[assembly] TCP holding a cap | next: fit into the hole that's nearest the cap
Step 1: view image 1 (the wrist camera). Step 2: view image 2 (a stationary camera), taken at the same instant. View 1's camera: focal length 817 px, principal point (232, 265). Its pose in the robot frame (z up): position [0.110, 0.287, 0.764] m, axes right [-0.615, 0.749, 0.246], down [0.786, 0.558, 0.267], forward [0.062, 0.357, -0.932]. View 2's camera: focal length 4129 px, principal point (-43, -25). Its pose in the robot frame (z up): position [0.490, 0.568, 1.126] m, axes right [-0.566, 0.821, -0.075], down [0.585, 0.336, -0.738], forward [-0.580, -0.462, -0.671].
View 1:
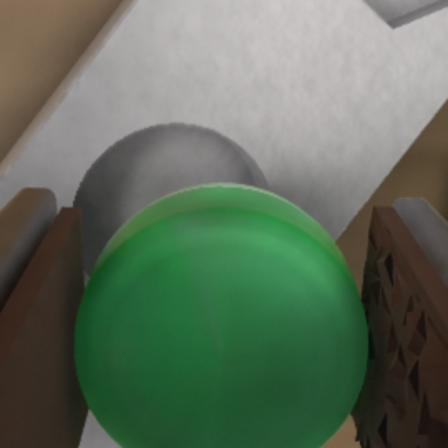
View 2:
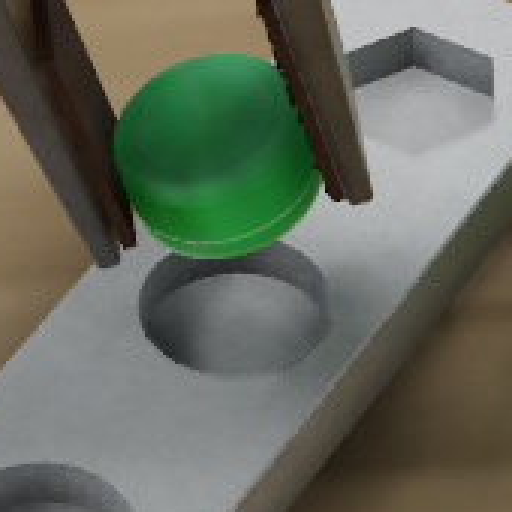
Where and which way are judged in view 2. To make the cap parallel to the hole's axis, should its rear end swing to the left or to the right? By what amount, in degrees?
right, 14 degrees
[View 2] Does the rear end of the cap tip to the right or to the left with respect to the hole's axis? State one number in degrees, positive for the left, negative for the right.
+14
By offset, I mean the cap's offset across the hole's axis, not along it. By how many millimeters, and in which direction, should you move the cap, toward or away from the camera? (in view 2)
2.6 mm away from the camera
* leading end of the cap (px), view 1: (221, 307)
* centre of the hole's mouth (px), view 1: (175, 228)
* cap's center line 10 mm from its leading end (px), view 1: (221, 339)
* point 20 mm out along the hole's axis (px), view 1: (204, 264)
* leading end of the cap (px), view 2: (230, 185)
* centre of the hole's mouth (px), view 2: (234, 303)
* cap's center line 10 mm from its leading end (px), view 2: (213, 142)
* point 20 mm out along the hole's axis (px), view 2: (230, 215)
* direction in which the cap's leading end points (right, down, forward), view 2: [0.31, 0.69, 0.66]
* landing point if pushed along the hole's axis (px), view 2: (236, 315)
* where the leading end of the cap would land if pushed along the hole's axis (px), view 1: (175, 245)
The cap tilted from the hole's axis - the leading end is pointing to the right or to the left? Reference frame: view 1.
right
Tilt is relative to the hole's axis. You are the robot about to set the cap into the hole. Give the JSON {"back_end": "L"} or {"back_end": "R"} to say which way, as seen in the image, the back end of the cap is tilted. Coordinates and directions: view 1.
{"back_end": "L"}
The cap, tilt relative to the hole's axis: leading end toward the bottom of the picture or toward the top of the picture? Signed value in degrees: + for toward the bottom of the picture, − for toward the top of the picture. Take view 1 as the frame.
0
